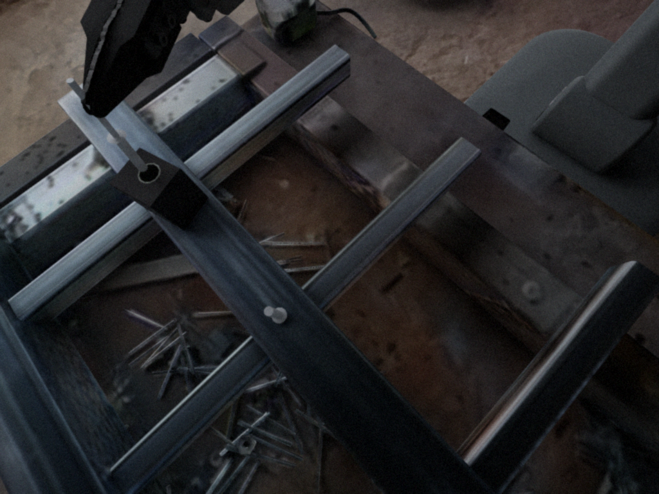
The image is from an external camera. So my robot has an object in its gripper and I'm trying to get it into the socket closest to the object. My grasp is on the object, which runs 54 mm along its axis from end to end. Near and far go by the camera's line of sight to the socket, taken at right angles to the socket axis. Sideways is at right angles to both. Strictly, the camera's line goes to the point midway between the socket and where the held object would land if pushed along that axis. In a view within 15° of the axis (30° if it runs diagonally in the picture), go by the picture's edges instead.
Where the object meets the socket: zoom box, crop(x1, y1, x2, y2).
crop(100, 100, 200, 200)
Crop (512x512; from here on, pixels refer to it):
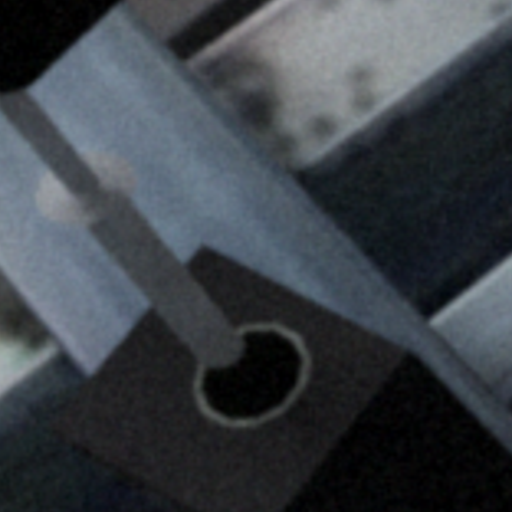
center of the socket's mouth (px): x=251, y=374
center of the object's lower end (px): x=221, y=350
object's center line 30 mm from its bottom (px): x=47, y=141
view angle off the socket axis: 45.3 degrees
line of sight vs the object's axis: 45.7 degrees
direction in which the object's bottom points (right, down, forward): [-0.04, 0.39, 0.92]
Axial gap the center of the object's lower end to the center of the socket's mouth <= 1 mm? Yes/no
yes
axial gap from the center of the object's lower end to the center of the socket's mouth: 1 mm
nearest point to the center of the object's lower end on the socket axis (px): x=246, y=370
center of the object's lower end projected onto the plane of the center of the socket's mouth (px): x=227, y=354
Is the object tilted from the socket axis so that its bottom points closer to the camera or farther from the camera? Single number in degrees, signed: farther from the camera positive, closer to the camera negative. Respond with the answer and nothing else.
1.2
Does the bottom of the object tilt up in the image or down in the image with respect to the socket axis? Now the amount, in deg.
down, 7.9 degrees
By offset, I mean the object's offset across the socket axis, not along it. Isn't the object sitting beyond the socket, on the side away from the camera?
Yes
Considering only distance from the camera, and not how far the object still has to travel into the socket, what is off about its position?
It is too far from the camera
